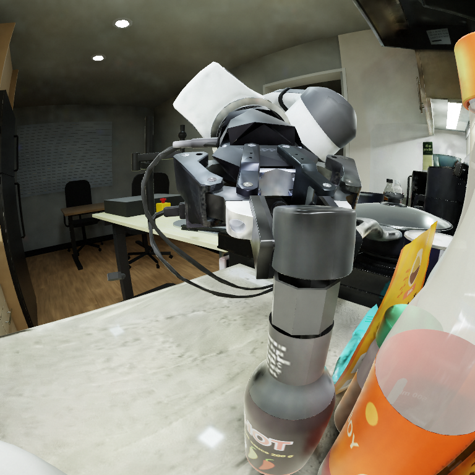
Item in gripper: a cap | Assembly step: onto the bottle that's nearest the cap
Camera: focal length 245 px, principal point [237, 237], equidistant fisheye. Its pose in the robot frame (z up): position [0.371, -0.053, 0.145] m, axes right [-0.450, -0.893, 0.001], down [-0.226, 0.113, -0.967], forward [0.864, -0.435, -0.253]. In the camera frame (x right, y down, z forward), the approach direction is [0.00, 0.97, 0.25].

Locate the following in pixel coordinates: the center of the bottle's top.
[306, 275]
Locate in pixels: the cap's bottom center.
[311, 266]
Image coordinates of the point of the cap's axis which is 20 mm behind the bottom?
[314, 218]
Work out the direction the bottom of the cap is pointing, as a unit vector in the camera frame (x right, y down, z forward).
[0.01, 0.98, 0.19]
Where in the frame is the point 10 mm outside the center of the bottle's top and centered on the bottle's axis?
[308, 252]
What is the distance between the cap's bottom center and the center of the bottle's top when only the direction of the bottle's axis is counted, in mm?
3 mm
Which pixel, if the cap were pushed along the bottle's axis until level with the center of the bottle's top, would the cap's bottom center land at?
[311, 274]
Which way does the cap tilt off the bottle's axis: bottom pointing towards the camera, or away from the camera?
towards
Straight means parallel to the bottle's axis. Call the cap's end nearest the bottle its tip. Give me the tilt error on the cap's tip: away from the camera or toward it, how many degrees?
Toward the camera, 3°
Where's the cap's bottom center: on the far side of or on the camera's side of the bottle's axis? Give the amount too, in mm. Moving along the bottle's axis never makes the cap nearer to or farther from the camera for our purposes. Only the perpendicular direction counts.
far side, 2 mm
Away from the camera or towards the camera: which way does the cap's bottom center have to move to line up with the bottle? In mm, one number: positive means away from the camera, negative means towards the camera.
-2
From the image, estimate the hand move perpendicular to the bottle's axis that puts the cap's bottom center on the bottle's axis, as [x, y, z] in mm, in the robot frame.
[0.2, 2.5, 0.0]
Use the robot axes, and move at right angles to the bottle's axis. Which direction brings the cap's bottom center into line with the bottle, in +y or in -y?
+y
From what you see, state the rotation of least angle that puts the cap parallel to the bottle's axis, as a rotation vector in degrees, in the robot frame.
[-1, -3, 0]
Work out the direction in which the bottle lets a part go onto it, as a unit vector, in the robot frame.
[0.00, 0.00, -1.00]
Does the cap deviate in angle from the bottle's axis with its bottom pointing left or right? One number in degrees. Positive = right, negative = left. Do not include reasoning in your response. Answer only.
2
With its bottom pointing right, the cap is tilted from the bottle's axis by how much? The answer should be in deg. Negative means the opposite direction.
2
